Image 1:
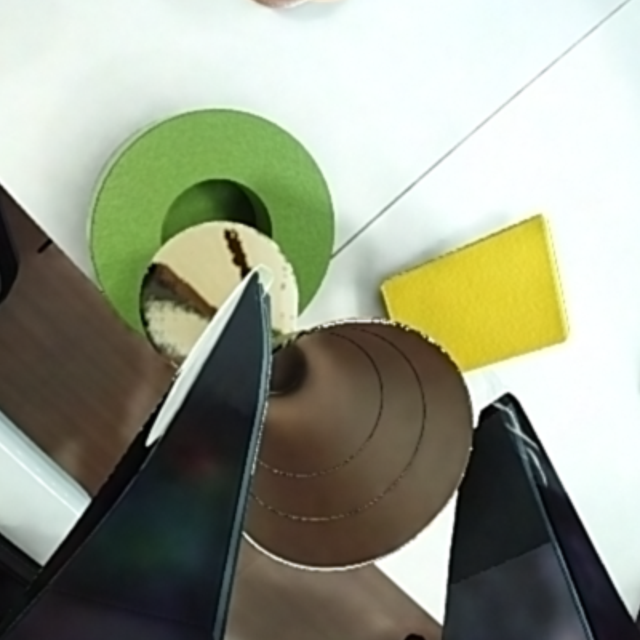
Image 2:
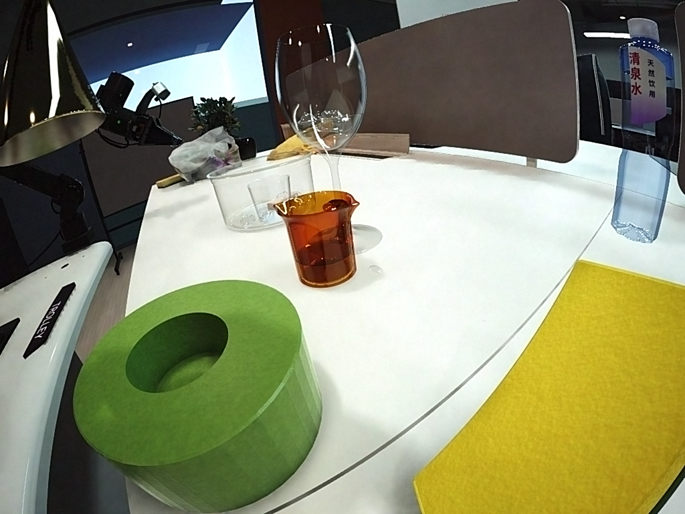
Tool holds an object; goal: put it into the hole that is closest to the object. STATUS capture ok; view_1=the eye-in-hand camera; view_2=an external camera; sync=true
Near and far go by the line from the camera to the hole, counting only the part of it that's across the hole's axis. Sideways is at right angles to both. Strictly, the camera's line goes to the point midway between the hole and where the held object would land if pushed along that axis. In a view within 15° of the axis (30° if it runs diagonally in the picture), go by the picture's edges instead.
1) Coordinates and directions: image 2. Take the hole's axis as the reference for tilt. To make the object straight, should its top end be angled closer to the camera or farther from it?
It should be angled closer to the camera.

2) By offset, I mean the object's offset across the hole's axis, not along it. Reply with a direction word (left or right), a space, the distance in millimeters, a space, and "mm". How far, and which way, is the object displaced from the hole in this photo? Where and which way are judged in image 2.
left 17.4 mm
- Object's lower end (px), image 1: (219, 302)
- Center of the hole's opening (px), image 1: (217, 235)
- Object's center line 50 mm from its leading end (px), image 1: (252, 339)
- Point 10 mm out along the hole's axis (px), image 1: (222, 238)
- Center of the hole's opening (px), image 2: (174, 347)
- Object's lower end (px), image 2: (48, 139)
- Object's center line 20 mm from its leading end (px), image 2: (40, 93)
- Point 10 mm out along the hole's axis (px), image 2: (165, 330)
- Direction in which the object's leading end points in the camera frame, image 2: [0.19, 0.90, 0.40]
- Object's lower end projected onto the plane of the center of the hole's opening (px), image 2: (135, 351)
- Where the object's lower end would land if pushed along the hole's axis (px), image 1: (170, 250)
